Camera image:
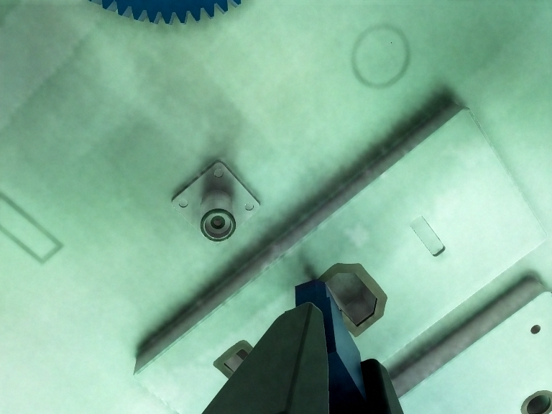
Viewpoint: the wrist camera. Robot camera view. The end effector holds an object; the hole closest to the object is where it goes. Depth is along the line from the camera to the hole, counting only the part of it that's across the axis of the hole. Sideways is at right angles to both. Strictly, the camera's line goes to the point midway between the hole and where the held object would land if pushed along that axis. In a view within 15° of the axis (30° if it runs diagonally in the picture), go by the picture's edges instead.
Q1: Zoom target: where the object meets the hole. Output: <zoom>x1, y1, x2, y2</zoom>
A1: <zoom>200, 174, 440, 414</zoom>
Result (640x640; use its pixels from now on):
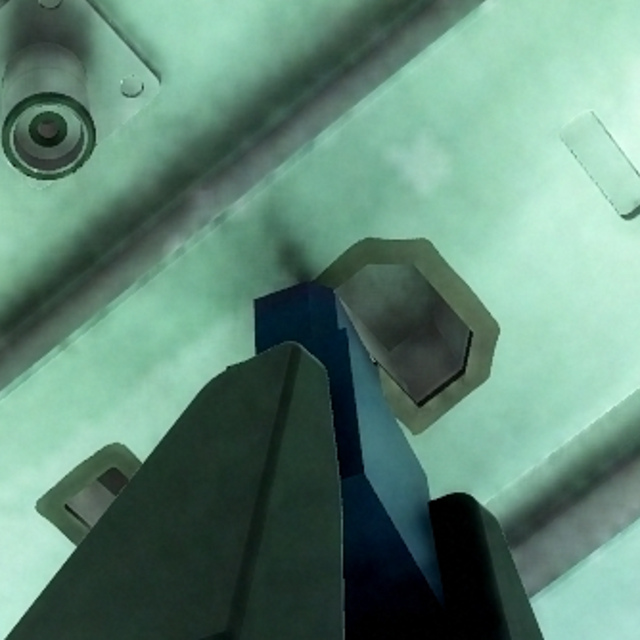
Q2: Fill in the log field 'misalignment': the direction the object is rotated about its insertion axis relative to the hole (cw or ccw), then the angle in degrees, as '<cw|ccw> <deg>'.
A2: cw 11
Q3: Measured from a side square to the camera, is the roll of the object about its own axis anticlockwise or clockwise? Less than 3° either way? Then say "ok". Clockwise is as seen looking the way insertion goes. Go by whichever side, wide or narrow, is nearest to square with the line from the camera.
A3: Anticlockwise
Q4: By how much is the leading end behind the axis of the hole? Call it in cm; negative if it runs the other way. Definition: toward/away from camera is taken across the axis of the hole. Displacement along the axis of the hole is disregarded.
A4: -0.70
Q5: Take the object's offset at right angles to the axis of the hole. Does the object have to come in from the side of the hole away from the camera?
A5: No
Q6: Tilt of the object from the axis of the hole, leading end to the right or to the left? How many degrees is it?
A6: Right, 13°
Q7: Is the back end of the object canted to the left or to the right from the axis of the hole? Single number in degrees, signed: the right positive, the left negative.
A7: -13
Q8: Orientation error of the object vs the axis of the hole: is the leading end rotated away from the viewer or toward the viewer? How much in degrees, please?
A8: Toward, 7°
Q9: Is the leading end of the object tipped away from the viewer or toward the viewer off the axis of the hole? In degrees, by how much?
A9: Toward, 7°
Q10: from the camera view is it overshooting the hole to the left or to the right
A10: to the left
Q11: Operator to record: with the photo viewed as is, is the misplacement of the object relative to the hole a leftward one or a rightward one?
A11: Leftward
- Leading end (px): (321, 344)
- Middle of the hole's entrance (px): (408, 328)
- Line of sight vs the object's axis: 44°
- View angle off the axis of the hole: 36°
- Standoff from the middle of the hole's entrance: 0.56 cm
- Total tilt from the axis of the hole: 15°
